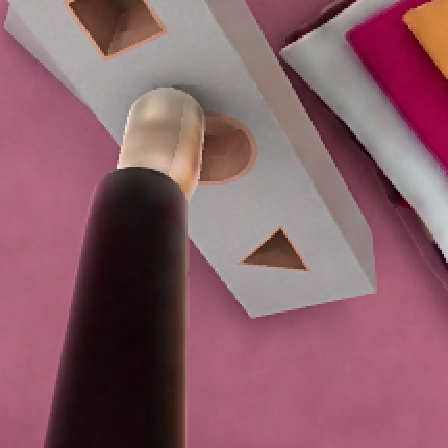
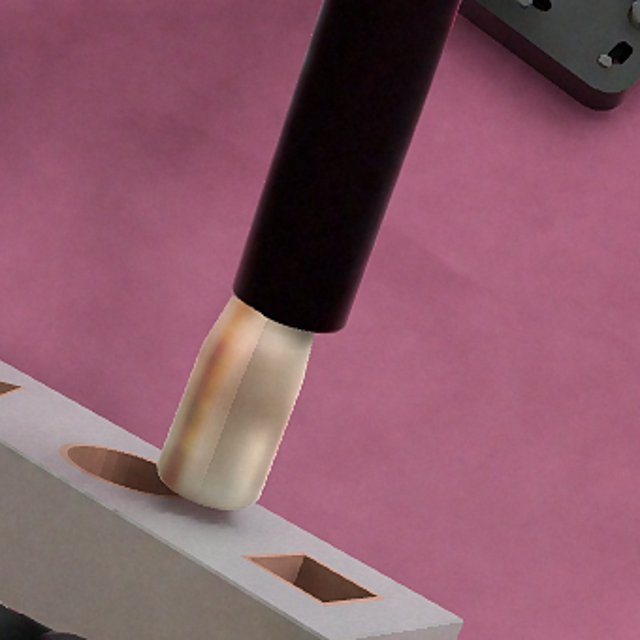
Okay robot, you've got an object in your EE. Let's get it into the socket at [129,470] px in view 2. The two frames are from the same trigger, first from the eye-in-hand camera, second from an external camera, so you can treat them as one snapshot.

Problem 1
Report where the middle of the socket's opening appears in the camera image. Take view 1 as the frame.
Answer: (205, 150)
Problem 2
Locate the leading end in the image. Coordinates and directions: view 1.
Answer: (166, 120)
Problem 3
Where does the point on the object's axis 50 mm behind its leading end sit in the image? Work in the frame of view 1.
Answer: (159, 214)
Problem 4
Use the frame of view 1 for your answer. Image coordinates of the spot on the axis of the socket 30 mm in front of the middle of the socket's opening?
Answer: (196, 217)
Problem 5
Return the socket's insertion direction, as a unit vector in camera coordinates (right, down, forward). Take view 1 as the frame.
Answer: [0.18, -0.69, 0.70]
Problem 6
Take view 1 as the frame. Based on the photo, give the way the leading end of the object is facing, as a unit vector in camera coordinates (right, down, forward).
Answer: [0.10, -0.54, 0.83]
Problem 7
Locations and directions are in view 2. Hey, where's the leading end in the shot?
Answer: (206, 485)
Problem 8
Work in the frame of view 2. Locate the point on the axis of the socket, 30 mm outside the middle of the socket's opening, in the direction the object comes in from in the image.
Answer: (172, 344)
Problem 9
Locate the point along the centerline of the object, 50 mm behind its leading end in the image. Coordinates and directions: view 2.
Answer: (278, 273)
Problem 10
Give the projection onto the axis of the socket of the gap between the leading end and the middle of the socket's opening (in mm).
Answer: 4.9 mm
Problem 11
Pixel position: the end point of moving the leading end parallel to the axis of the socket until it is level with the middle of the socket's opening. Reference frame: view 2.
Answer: (199, 506)
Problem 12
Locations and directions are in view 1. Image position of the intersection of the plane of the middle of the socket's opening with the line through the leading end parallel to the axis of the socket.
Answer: (168, 110)
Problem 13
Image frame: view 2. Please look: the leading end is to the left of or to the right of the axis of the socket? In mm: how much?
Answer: right, 17.0 mm
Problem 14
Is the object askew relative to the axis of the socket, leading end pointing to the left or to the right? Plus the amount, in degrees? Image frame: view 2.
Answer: right, 1°
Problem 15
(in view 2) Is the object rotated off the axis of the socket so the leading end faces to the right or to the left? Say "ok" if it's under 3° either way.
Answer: ok
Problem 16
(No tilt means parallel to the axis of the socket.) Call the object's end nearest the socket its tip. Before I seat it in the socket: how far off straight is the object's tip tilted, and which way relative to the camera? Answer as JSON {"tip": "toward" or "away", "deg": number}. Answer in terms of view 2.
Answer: {"tip": "away", "deg": 13}
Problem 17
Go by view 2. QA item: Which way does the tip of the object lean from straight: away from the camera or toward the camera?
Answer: The tip leans 13° away from the camera.
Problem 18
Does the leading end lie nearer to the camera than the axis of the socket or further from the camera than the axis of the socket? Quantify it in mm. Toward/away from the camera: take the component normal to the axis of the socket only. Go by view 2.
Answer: nearer, 9.7 mm
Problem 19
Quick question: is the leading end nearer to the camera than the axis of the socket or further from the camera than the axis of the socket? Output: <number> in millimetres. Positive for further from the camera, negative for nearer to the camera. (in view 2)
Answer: -9.7
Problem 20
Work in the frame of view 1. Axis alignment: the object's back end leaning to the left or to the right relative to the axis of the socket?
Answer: right
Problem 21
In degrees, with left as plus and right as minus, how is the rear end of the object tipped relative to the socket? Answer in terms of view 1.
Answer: -4°
